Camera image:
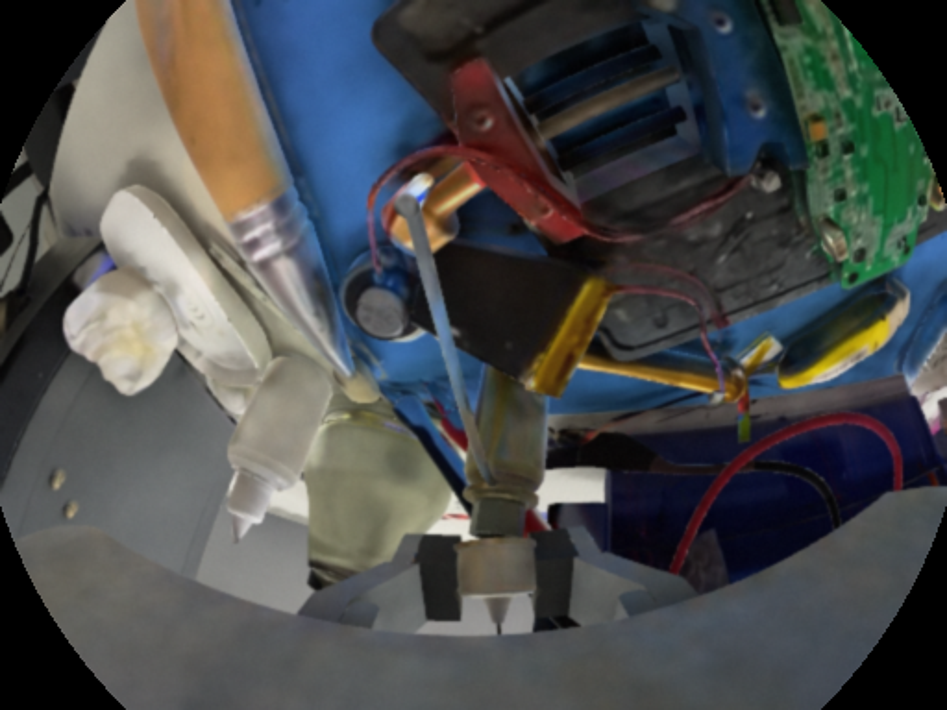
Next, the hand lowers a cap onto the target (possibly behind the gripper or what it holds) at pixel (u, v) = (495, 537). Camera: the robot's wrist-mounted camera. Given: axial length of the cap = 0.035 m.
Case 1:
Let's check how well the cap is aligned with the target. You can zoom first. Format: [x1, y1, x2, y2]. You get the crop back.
[410, 500, 600, 690]
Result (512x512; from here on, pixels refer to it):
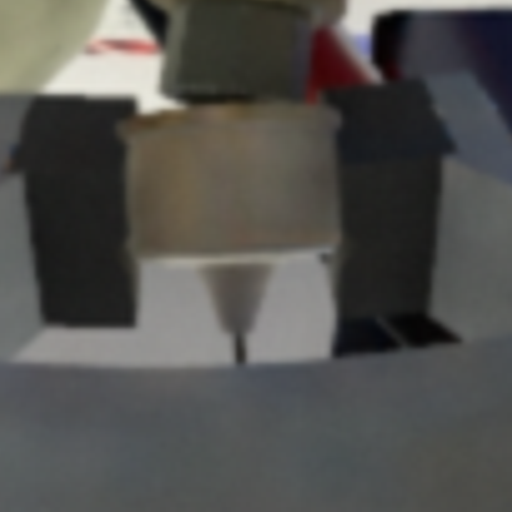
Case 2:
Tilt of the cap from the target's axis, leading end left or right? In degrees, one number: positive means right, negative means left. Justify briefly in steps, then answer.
Leading end at (228, 124)
20 mm back along its center line: (238, 341)
If it were straight, that would be at (194, 339)
The difference has a component of 42.9 px right
At about 12.19 px/mm, that's 42.9 / 12.19 = 3.5 mm
Its back end leans asin(3.5 / 20) = 10° that way, so its leading end points left
Answer: -10
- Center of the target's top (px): (230, 102)
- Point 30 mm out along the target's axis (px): (181, 408)
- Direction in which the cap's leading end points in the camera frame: [-0.02, -0.74, 0.67]
